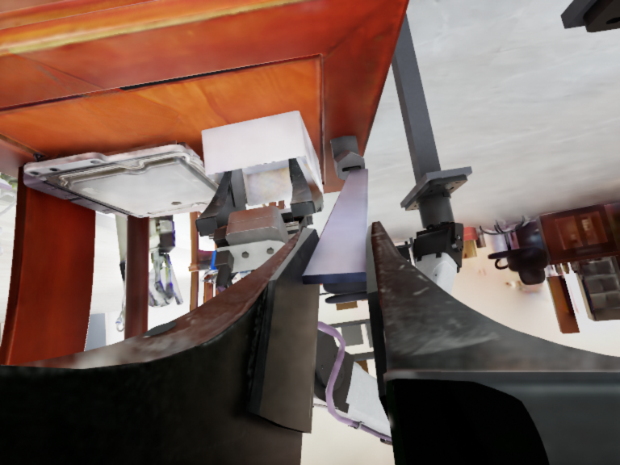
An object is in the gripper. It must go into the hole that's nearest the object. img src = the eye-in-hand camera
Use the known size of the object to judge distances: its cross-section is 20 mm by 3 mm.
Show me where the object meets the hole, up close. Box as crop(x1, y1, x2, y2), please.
crop(300, 130, 400, 230)
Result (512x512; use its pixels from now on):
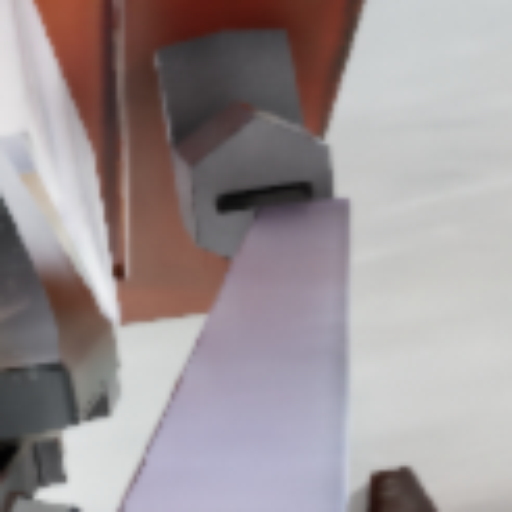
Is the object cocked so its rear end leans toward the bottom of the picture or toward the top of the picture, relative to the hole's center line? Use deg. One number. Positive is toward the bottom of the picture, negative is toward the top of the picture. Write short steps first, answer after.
Leading end at [303, 209]
50 mm back along its center line: [296, 237]
If it were straight, that would be at [351, 253]
The difference has a component of 14.8 px toward the top of the picture
At about 5.27 px/mm, that's 14.8 / 5.27 = 2.8 mm
Its rear end leans asin(2.8 / 50) = 3° that way, so its leading end points toward the bottom of the picture
So: -3
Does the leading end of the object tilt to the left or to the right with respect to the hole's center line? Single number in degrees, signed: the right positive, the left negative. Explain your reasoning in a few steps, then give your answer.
Leading end at [303, 209]
50 mm back along its center line: [296, 237]
If it were straight, that would be at [351, 253]
The difference has a component of 54.0 px to the left
At about 5.29 px/mm, that's 54.0 / 5.29 = 10.2 mm
Its rear end leans asin(10.2 / 50) = 12° that way, so its leading end points to the right
So: 12
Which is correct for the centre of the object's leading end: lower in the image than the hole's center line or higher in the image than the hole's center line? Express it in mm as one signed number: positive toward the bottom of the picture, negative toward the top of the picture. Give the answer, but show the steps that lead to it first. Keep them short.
Leading end at [303, 209], hole at [264, 197]
Gap along the axis ≈ 2.3 mm
Pushed straight in, it lands at [301, 207]
Its miss has a component of 10.3 px toward the bottom of the picture
Scale that way ≈ 4.63 px/mm
Offset = 10.3 / 4.63 = 2.2 mm
So: 2.2
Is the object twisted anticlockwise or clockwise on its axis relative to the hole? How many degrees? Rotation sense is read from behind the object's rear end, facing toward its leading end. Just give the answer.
Clockwise, 1°
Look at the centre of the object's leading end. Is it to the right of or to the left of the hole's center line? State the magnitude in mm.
Right, 8.2 mm
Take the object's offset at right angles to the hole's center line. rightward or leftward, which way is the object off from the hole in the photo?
rightward
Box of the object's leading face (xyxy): [256, 198, 351, 220]
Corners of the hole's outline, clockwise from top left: [214, 195], [312, 180], [314, 199], [216, 214]
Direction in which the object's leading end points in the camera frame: [0.16, -0.28, 0.95]
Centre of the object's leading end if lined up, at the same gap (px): [265, 199]
